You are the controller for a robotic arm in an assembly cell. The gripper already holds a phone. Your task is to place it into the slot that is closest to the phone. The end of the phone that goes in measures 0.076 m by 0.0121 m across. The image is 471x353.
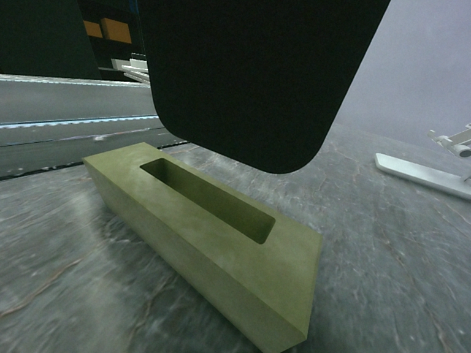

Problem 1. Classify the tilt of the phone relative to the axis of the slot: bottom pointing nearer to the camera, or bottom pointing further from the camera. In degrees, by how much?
1 deg nearer
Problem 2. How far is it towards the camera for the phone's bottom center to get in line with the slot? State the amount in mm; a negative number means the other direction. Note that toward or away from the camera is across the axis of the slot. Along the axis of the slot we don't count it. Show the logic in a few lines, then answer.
Bottom at (221, 149), slot at (198, 189)
Gap along the axis ≈ 21.5 mm
Pushed straight in, it lands at (218, 185)
Its miss has a component of 4.6 px further from the camera
Scale that way ≈ 1.21 px/mm
Offset = 4.6 / 1.21 = 3.8 mm
Answer: 3.8
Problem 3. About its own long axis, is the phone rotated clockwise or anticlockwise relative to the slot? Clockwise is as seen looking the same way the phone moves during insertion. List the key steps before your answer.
Across its bottom, its midline runs from (177, 132) to (282, 172)
Matched to the slot, that would run from (178, 132) to (281, 173)
So it's rolled about 2° anticlockwise
Answer: anticlockwise
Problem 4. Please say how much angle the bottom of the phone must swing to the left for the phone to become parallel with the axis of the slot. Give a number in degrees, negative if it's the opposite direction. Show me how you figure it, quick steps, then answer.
Bottom at (221, 149)
30 mm back along its center line: (227, 71)
If it were straight, that would be at (227, 71)
The difference has a component of 0.3 px to the left
At about 2.86 px/mm, that's 0.3 / 2.86 = 0.1 mm
Its top leans asin(0.1 / 30) = 0° that way
Answer: 0
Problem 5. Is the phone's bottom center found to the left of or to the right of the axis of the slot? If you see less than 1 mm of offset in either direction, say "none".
right
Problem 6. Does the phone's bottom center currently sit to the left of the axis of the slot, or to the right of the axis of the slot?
right
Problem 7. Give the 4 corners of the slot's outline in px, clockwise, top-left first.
(137, 166), (162, 157), (277, 219), (262, 246)
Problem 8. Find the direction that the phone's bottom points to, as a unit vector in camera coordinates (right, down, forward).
[-0.12, 0.82, 0.55]
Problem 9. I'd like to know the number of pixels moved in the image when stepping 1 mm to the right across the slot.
2.0
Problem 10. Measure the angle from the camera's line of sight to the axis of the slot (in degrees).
50
